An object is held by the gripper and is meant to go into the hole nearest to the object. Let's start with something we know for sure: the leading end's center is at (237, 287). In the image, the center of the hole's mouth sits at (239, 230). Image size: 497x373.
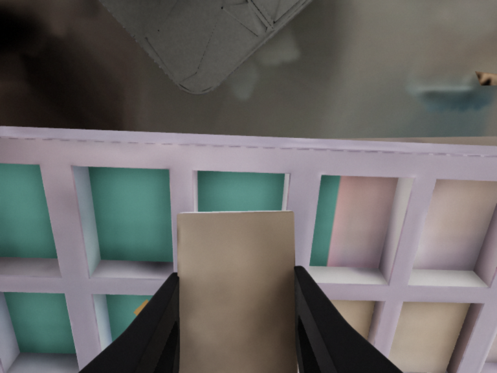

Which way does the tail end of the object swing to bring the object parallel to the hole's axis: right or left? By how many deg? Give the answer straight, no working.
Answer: right, 1°

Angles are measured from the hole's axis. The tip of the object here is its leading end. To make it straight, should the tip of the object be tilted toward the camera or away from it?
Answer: The tip should be tilted 25° toward the camera.

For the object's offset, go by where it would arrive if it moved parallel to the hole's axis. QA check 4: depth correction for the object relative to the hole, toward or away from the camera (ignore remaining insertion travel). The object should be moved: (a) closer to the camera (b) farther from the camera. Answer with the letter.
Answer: b

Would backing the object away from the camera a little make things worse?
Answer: No

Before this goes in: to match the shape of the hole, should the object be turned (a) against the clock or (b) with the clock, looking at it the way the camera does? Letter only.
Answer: b

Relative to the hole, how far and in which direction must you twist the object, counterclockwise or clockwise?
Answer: Twist it 3° clockwise.

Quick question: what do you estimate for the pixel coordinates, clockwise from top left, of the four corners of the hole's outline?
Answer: (192, 169), (290, 173), (279, 283), (194, 280)

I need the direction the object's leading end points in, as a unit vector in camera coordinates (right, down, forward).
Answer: [-0.01, 0.04, 1.00]

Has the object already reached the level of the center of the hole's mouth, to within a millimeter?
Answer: no

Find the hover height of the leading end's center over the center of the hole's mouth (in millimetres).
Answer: 40.9 mm

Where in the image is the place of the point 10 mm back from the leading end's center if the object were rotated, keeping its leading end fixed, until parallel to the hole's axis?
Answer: (237, 308)

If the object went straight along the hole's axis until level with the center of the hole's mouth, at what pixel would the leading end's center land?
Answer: (238, 228)

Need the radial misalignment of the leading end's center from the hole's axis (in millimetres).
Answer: 1.2 mm
